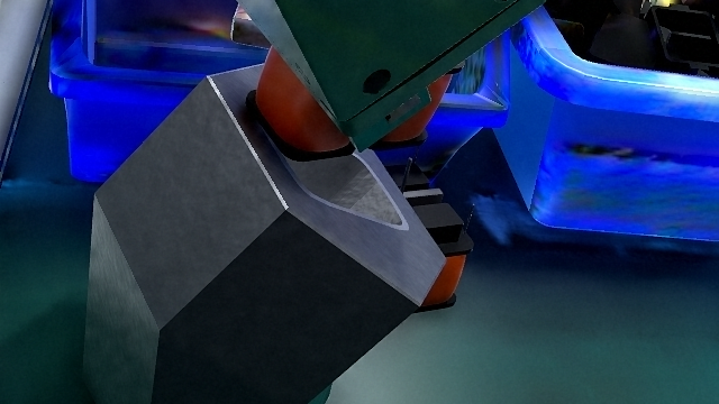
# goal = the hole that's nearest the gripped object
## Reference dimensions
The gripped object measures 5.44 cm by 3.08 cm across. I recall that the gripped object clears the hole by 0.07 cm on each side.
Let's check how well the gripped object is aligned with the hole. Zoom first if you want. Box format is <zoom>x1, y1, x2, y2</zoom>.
<zoom>140, 0, 480, 340</zoom>
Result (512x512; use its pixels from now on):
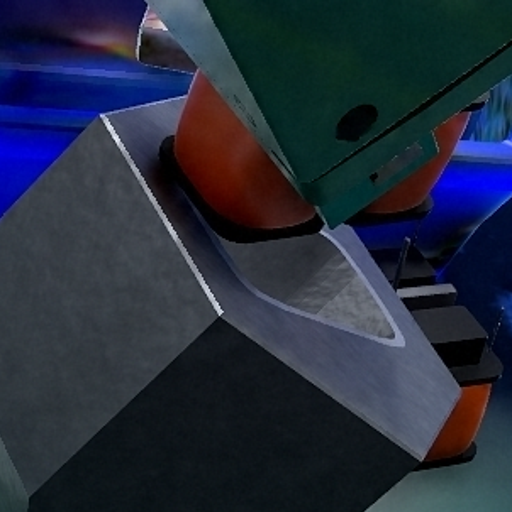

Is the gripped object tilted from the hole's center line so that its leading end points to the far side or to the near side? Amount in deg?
20.1° to the far side

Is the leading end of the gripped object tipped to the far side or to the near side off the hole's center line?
Far side

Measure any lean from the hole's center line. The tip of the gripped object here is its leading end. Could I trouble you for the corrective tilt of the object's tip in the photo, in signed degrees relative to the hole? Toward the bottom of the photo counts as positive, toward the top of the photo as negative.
-17.7°

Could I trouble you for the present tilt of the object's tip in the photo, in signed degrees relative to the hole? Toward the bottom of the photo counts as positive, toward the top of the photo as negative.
+17.7°

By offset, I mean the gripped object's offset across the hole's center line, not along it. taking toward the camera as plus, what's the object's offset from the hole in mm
+2.2 mm
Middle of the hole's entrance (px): (296, 262)
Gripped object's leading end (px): (298, 181)
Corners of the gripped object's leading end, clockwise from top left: (148, 144), (360, 126), (439, 216), (225, 246)
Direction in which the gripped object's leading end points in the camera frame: [-0.35, 0.72, 0.60]
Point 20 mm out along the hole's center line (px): (367, 195)
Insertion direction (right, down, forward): [-0.70, 0.65, 0.30]
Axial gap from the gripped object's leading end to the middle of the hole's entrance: 12.4 mm
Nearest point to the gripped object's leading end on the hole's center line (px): (340, 221)
